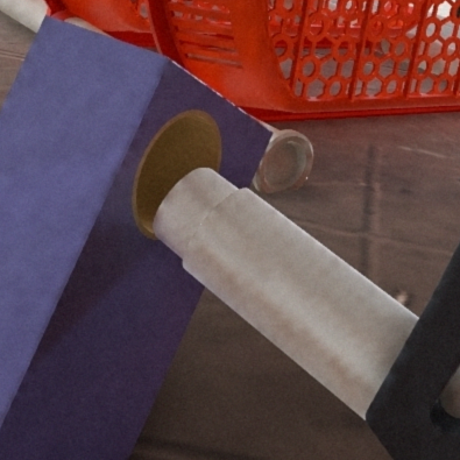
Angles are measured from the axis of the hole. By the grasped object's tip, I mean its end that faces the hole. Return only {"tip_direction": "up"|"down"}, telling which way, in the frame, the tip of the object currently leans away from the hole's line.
{"tip_direction": "up"}

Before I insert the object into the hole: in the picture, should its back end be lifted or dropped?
Lifted

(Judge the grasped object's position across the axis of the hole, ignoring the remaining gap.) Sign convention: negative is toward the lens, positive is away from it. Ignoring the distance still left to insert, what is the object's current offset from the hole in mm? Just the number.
-2

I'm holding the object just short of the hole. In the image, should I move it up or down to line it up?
up

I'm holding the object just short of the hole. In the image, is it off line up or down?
down

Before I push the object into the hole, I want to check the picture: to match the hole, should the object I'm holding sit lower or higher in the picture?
higher

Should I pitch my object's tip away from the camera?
Yes.
